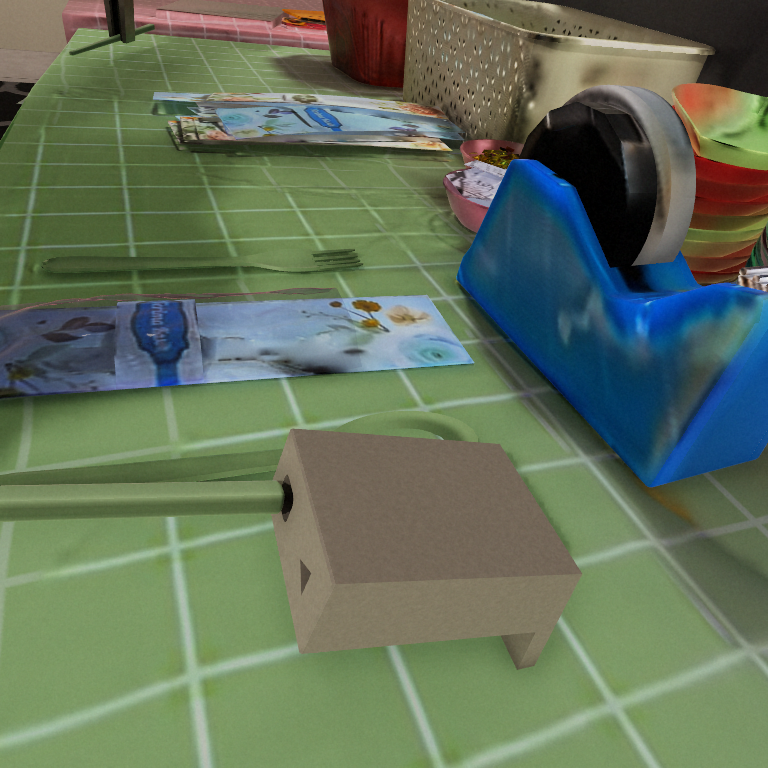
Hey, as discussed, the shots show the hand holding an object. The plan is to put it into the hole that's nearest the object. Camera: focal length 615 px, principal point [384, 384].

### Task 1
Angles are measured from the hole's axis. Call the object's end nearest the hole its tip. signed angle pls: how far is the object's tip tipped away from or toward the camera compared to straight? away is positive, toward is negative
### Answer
-2.5°

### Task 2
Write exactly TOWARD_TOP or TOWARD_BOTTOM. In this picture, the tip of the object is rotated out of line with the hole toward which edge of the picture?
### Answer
TOWARD_TOP
